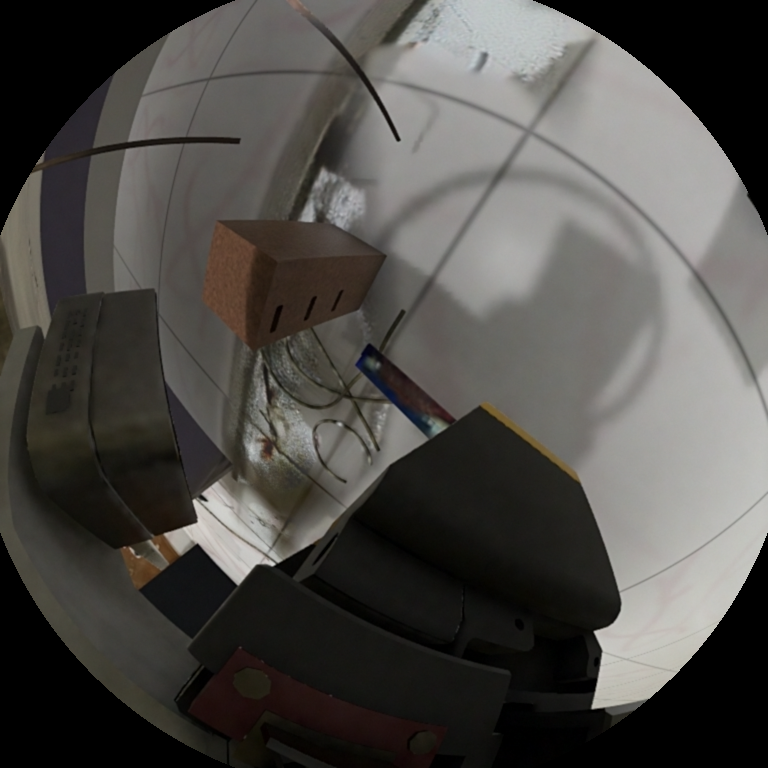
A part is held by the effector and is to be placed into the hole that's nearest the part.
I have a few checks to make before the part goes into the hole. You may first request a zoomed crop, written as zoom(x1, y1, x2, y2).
zoom(230, 240, 470, 480)
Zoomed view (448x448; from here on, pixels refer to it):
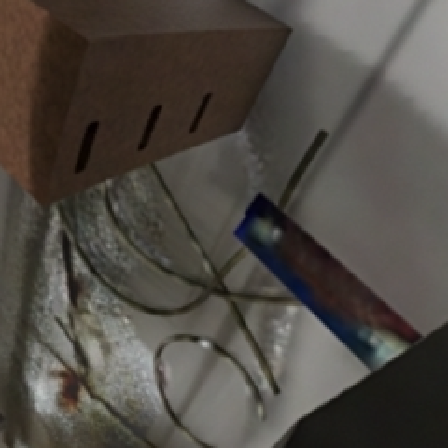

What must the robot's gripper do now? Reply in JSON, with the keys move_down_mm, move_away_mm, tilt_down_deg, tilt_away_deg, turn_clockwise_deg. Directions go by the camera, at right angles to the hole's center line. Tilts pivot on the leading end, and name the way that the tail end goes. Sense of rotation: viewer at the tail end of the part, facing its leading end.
{"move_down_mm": -1.7, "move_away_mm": 1.7, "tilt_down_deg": -5, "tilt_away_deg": 8, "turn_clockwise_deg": -15}

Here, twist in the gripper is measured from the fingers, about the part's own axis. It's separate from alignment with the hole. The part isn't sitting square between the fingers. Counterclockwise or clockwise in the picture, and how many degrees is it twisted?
Clockwise, 15°

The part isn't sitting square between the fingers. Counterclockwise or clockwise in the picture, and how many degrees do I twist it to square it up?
Counterclockwise, 15°

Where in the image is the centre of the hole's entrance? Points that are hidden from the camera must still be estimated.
(149, 128)

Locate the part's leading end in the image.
(246, 212)

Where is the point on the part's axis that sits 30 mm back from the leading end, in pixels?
(348, 308)

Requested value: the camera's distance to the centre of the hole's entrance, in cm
12.8 cm

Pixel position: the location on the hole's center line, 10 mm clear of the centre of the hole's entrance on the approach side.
(179, 151)

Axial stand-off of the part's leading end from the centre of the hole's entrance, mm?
32.1 mm

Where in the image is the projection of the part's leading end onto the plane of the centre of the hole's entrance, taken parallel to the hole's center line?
(142, 131)

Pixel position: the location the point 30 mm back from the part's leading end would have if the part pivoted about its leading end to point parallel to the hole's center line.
(357, 299)
